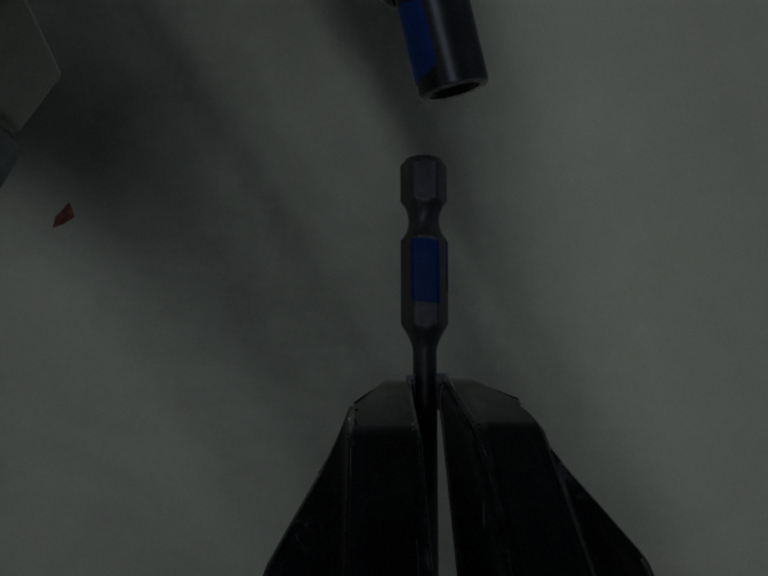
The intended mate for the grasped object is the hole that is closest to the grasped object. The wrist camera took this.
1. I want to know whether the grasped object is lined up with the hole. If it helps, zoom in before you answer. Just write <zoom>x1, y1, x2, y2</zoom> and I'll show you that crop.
<zoom>200, 10, 570, 380</zoom>
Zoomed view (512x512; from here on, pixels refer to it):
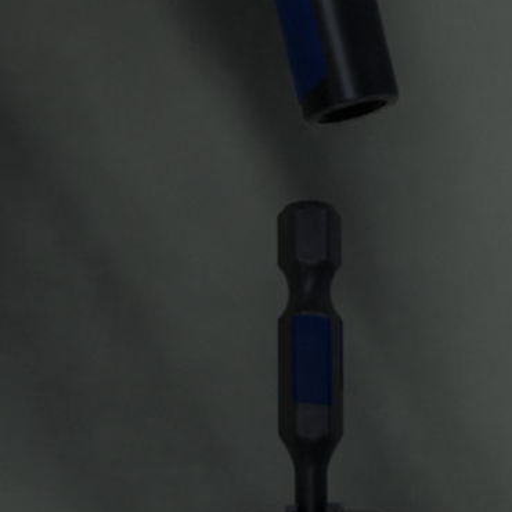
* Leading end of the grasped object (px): [309, 206]
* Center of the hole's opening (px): [351, 112]
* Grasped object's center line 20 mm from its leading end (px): [310, 385]
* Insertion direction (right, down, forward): [-0.24, -0.97, -0.06]
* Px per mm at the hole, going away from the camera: 1.8
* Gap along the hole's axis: 0.8 cm
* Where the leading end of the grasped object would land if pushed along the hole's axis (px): [292, 139]
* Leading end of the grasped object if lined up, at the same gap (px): [369, 184]
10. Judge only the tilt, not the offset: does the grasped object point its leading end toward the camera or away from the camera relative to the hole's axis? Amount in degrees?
12° away
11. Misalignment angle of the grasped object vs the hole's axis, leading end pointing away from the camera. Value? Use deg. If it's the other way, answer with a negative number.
12
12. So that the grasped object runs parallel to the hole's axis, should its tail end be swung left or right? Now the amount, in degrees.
13° right
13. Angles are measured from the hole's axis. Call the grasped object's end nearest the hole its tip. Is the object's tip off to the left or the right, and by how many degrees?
The right, 13°
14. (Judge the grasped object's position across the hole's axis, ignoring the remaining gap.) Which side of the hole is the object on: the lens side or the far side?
the far side
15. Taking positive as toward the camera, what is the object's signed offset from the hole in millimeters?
-7 mm
